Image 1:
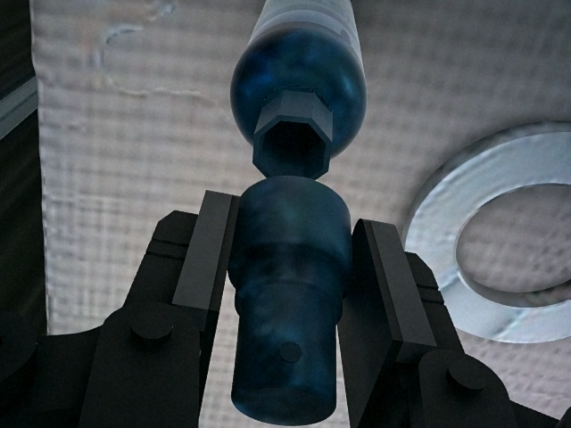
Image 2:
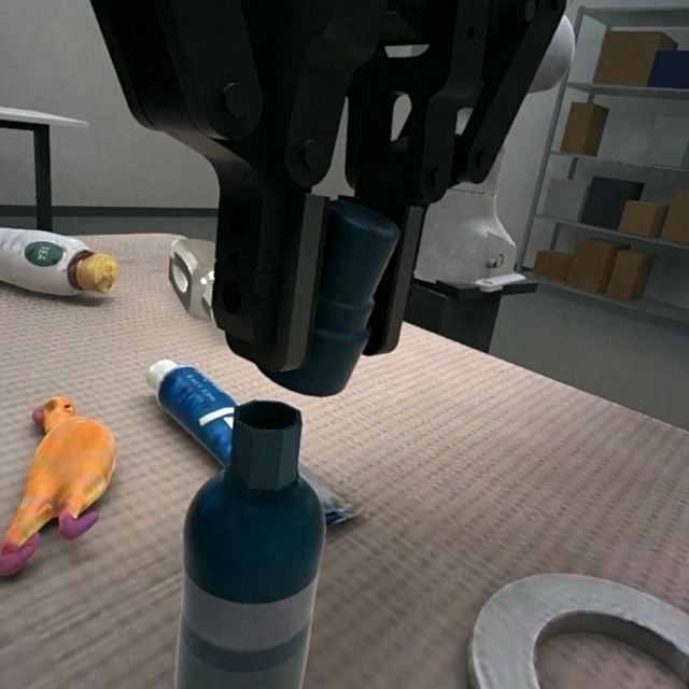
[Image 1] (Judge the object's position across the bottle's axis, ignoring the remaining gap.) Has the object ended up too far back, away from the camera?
Yes
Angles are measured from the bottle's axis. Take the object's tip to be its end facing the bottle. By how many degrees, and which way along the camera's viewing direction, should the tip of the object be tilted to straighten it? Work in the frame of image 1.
15° away from the camera
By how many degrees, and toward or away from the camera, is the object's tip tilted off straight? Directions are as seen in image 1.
15 degrees, toward the camera.
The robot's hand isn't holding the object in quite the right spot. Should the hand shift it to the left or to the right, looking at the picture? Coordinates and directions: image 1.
It should shift it to the left.
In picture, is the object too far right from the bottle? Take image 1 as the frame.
Yes
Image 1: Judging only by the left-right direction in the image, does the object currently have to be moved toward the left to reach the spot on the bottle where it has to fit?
Yes
